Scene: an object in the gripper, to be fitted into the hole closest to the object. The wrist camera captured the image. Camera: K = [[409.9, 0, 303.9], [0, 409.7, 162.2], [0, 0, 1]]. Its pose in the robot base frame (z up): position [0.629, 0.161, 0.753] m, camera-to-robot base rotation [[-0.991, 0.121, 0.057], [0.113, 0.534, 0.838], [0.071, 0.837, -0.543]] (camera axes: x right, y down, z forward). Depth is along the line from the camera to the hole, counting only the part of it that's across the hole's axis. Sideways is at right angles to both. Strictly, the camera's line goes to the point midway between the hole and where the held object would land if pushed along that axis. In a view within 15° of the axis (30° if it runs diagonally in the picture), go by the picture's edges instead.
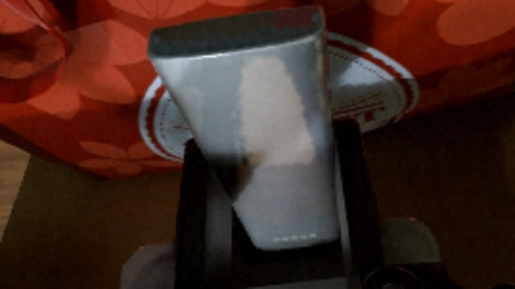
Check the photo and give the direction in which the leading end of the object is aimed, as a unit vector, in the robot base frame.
[0.01, 1.00, -0.01]
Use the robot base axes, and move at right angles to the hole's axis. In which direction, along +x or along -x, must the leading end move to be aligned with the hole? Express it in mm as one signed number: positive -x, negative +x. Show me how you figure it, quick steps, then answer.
Move right ≈ -5.2 mm, along [-0.96, 0.00, -0.28]
Move farther from the camera ≈ -1.4 mm, along [0.28, 0.00, -0.96]
x: -5.2 × -0.96 + -1.4 × 0.28 = 4.6 mm
Answer: -4.6
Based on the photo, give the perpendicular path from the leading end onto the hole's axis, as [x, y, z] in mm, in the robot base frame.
[4.6, 0.0, 2.8]
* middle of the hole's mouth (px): (285, 245)
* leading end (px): (296, 235)
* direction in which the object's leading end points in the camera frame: [0.10, 0.53, 0.84]
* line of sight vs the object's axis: 23°
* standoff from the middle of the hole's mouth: 1.7 mm
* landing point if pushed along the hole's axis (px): (297, 236)
